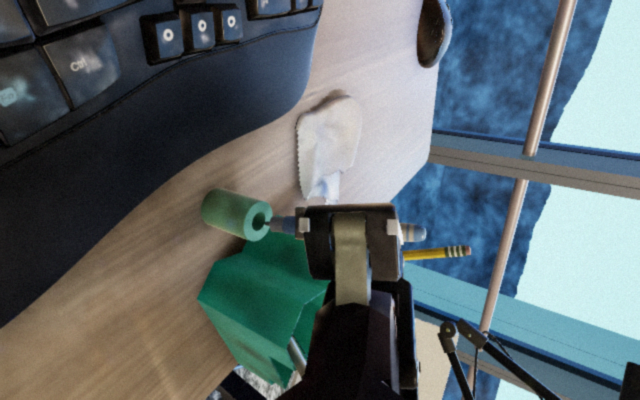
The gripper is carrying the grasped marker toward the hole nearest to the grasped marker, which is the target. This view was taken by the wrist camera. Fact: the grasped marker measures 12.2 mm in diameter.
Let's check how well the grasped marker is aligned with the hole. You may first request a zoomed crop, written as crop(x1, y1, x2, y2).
crop(240, 180, 340, 280)
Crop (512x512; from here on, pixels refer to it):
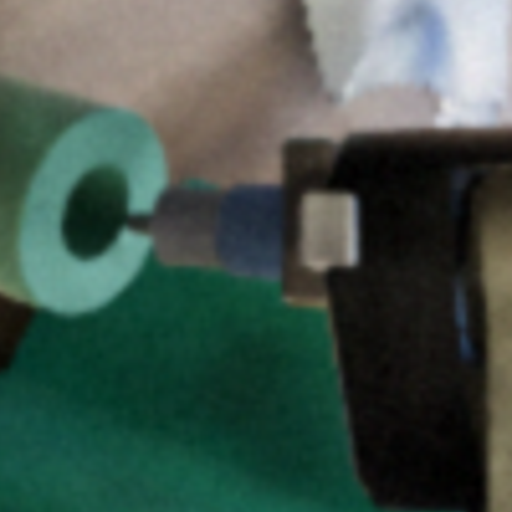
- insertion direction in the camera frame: [-0.83, -0.23, 0.50]

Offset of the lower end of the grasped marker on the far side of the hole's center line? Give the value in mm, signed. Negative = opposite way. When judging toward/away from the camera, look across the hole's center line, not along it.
-1.6

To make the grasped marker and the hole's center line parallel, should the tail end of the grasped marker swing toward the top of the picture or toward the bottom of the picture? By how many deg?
14 deg down

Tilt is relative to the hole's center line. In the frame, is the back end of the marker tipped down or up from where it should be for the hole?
up
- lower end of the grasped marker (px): (126, 222)
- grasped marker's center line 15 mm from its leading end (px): (228, 228)
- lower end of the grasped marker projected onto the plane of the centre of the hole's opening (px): (89, 209)
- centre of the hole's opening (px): (96, 212)

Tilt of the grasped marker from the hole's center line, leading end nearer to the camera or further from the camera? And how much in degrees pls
7 deg nearer

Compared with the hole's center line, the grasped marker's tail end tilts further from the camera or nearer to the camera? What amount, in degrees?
7 deg further
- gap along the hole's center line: 6.5 mm
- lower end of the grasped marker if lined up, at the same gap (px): (133, 225)
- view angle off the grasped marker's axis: 61 deg
